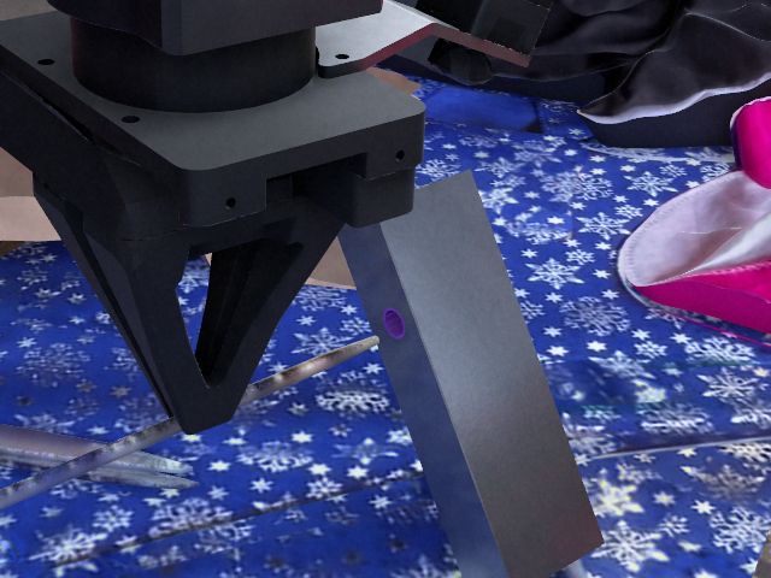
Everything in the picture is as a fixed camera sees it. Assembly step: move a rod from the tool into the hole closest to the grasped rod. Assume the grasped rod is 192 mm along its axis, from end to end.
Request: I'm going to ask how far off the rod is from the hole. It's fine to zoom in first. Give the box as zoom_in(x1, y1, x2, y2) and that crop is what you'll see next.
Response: zoom_in(300, 260, 470, 430)
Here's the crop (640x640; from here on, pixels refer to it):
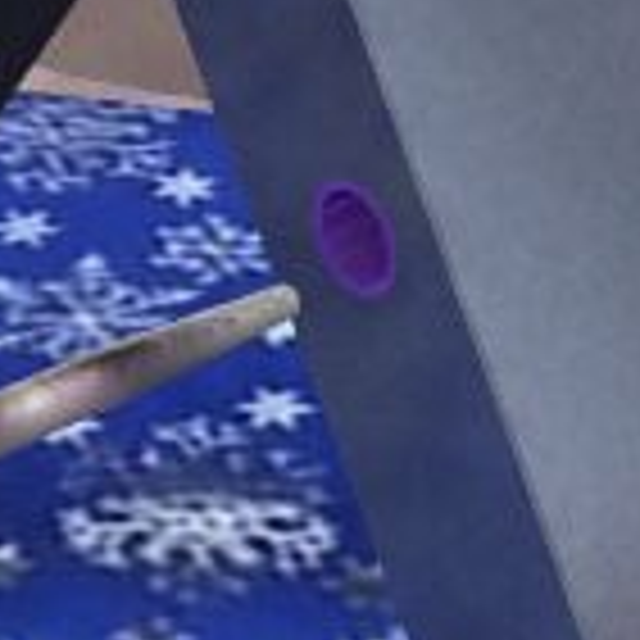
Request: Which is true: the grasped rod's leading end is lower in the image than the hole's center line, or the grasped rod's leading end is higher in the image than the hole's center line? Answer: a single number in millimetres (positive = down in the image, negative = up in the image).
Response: 2
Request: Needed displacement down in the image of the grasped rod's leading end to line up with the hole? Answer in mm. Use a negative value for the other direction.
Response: -2
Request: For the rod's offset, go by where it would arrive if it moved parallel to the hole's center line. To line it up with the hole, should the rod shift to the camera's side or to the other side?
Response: the other side
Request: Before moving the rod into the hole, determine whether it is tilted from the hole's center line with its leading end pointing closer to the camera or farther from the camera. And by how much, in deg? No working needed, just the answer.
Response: closer, 4 degrees
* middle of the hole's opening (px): (354, 238)
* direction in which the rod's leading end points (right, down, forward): [0.79, -0.32, 0.52]
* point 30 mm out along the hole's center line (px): (50, 371)
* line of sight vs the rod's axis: 60 degrees
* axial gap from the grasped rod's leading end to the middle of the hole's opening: 8 mm
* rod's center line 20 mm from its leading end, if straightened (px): (90, 387)
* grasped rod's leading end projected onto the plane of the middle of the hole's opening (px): (377, 261)
